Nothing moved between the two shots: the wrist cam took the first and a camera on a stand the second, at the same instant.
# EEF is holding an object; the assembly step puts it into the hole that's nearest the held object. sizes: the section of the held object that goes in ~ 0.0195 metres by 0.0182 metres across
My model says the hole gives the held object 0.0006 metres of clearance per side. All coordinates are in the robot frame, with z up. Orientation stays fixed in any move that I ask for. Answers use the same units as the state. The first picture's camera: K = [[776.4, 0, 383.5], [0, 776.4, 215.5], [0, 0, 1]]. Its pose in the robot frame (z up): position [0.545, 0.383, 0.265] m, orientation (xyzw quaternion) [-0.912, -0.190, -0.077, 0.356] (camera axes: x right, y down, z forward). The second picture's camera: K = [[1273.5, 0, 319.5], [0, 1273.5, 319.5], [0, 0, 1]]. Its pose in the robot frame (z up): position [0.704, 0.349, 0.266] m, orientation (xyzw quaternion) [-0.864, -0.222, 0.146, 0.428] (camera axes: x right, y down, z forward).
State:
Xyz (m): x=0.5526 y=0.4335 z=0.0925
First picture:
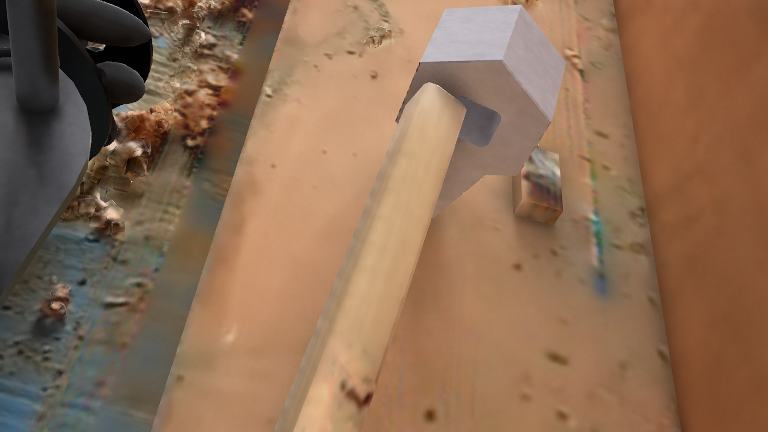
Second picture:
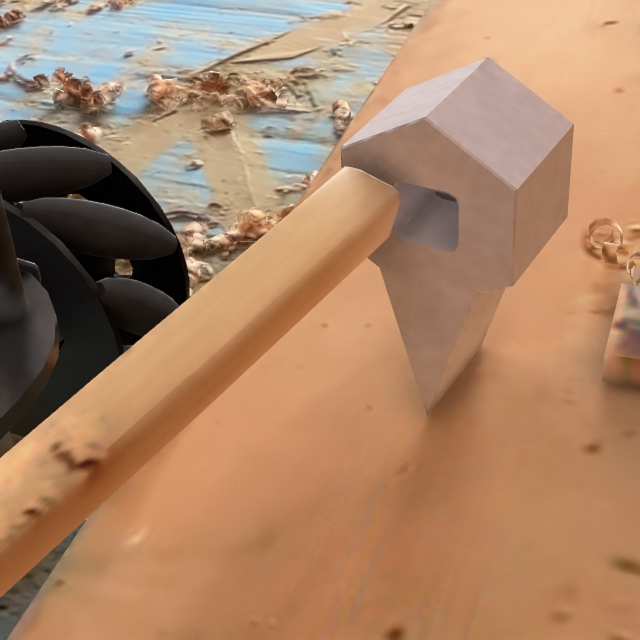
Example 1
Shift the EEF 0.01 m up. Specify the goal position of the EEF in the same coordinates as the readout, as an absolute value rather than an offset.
x=0.5526 y=0.4335 z=0.1025
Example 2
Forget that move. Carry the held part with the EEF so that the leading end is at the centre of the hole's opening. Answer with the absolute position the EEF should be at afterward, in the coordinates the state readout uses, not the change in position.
x=0.5672 y=0.4391 z=0.0874
